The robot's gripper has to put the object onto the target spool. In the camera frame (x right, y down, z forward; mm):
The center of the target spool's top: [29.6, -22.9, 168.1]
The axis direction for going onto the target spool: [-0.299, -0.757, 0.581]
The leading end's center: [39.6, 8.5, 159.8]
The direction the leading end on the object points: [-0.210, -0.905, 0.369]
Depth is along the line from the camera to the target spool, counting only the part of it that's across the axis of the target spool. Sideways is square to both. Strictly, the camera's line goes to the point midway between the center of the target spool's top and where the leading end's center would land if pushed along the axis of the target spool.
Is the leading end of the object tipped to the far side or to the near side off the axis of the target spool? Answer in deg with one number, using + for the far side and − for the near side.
-11
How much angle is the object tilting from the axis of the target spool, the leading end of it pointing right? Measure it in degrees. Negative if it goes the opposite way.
11
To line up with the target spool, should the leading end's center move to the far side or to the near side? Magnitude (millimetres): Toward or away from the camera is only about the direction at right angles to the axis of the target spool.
11.4 mm to the near side
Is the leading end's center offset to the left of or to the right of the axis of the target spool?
left
